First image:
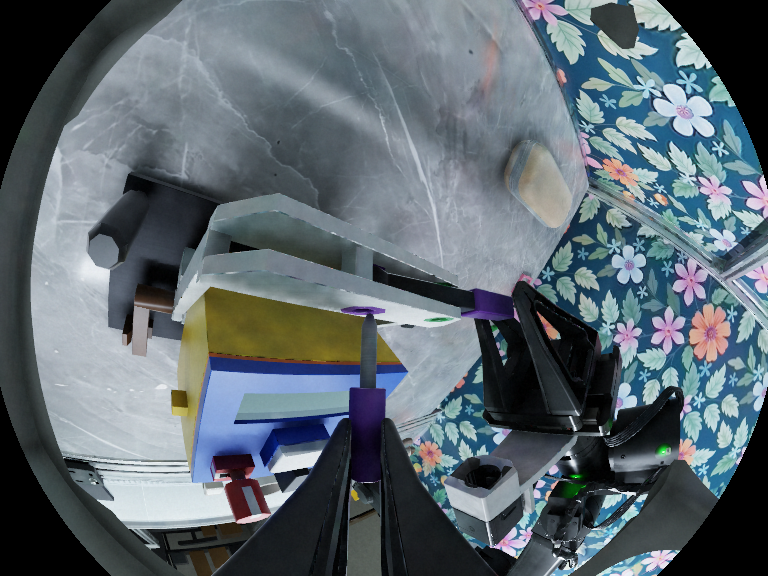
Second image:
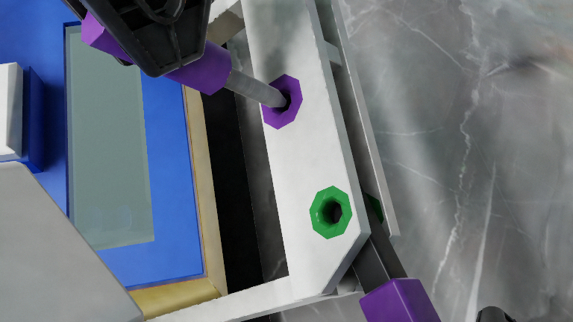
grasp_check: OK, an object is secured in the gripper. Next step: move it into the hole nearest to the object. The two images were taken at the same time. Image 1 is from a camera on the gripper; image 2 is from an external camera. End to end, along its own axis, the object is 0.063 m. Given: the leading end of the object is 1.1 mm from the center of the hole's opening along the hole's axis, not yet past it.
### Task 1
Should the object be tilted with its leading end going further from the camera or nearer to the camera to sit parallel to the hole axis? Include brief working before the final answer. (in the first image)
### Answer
If it were straight, the object would be seen about 80° from end-on
It's seen about 76° from end-on
Its back end leans 80 - 76 = 4° nearer to the camera, so its leading end points further from the camera
=> nearer
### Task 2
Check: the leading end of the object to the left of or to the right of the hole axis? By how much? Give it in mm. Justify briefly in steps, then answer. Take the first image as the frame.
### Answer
Leading end at (369, 313), hole at (363, 310)
Gap along the axis ≈ 1.1 mm
Pushed straight in, it lands at (369, 311)
Its miss has a component of 6.7 px to the right
Scale that way ≈ 2.6 px/mm
Offset = 6.7 / 2.6 = 2.6 mm
=> right, 2.6 mm
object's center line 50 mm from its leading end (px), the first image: (366, 445)
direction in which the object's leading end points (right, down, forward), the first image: [0.02, -0.94, 0.33]
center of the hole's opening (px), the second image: (281, 101)
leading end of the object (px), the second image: (283, 103)
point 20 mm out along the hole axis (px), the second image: (234, 84)
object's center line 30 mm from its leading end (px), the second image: (210, 69)
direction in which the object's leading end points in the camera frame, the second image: [0.65, 0.22, 0.72]
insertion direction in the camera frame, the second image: [0.66, 0.16, 0.73]
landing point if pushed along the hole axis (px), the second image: (286, 104)
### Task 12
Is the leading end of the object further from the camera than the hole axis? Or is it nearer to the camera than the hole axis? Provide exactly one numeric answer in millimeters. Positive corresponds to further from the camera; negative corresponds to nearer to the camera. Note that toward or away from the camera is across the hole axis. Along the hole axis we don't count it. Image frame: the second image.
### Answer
-2.6
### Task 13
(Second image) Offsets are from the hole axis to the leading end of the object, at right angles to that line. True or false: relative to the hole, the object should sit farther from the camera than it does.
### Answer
True
